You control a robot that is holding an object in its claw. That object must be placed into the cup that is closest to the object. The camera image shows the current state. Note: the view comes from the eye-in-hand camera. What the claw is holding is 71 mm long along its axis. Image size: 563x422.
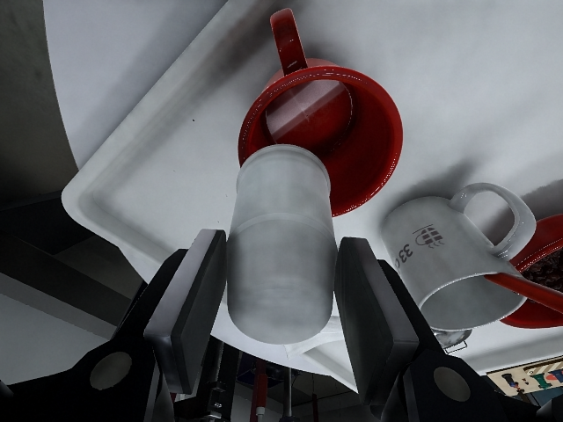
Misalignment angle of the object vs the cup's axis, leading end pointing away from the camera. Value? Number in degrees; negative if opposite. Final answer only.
3

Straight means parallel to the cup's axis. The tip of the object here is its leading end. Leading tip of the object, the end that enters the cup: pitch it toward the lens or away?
Toward the lens

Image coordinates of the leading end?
(283, 188)

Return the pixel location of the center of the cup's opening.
(319, 159)

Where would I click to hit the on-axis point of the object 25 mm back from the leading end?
(282, 218)

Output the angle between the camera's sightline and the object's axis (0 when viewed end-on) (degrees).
29

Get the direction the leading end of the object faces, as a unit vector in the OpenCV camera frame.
[0.02, -0.56, 0.83]

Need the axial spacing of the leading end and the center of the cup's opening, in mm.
26.4

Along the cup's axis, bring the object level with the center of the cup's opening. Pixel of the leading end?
(283, 164)

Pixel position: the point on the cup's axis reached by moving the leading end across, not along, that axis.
(325, 183)
